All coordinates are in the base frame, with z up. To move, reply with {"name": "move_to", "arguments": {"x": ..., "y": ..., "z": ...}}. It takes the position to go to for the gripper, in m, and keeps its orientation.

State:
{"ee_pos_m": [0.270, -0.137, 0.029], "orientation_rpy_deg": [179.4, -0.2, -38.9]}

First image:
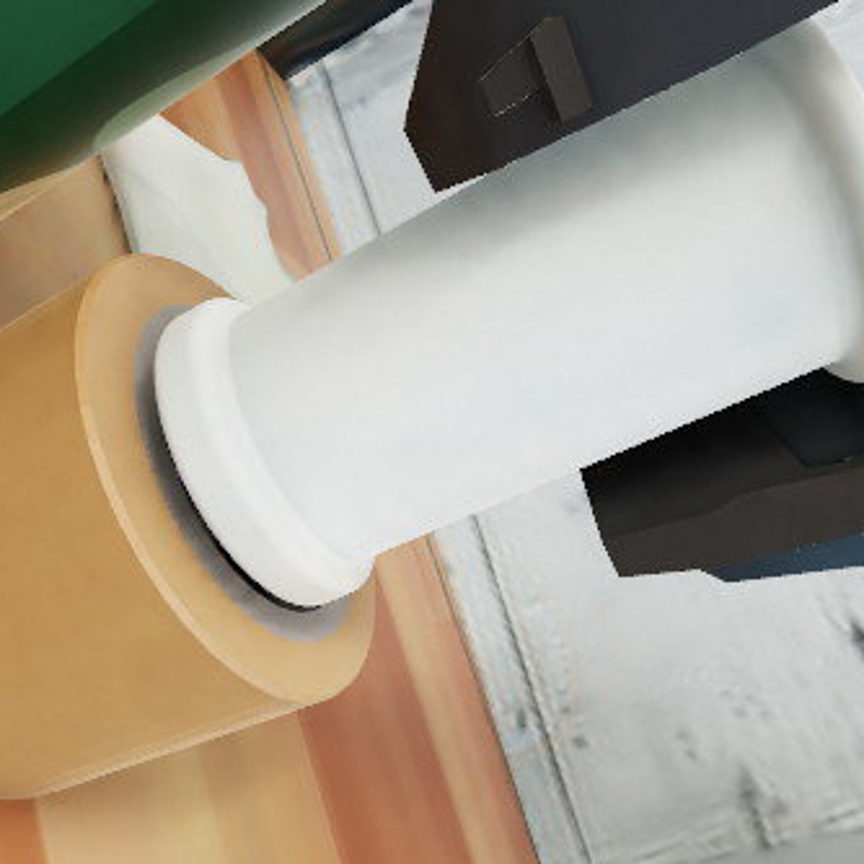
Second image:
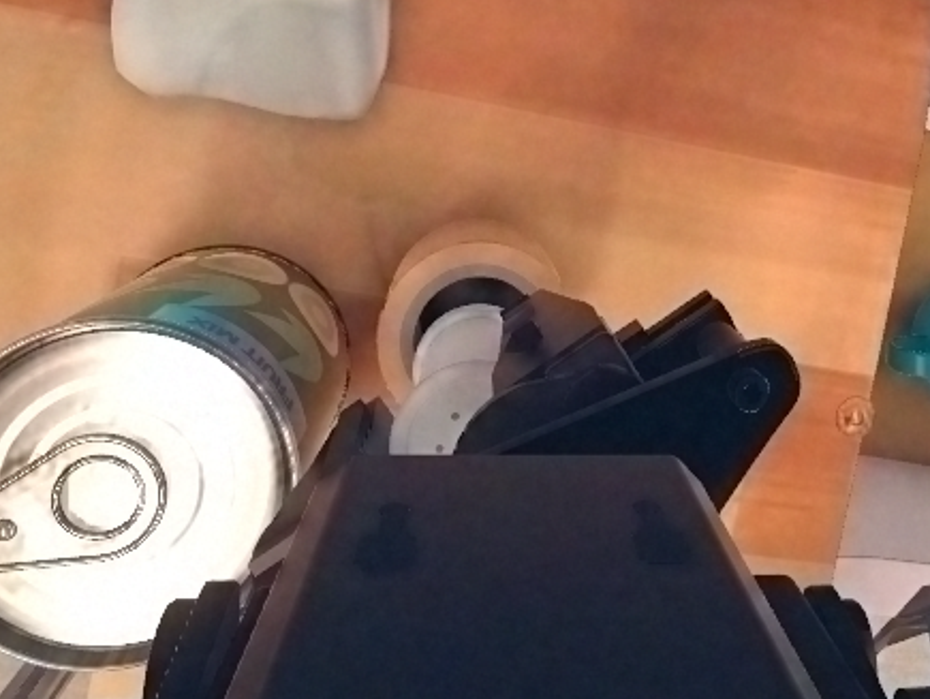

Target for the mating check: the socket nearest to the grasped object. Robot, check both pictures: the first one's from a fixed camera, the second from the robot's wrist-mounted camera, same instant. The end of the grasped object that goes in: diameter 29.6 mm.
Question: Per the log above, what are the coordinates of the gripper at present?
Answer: [0.270, -0.137, 0.029]
